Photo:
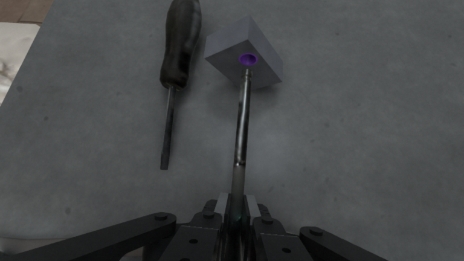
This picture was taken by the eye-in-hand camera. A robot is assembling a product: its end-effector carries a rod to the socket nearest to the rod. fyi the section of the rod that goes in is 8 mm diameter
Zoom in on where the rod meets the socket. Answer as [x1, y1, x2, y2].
[190, 30, 290, 130]
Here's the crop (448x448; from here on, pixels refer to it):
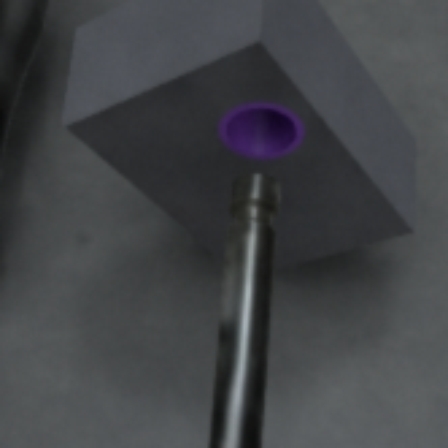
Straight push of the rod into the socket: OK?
No. Tilt the rod's rear end 4 degrees towards the camera, pivoting on its leading end. Then push it straight in.
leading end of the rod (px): (255, 184)
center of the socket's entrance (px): (261, 131)
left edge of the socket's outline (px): (226, 129)
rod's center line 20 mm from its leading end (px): (246, 298)
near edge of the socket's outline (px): (263, 108)
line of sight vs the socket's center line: 52 degrees
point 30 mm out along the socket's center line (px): (249, 293)
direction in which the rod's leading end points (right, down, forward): [0.09, -0.96, 0.26]
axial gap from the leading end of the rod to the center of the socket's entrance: 10.0 mm
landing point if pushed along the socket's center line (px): (259, 133)
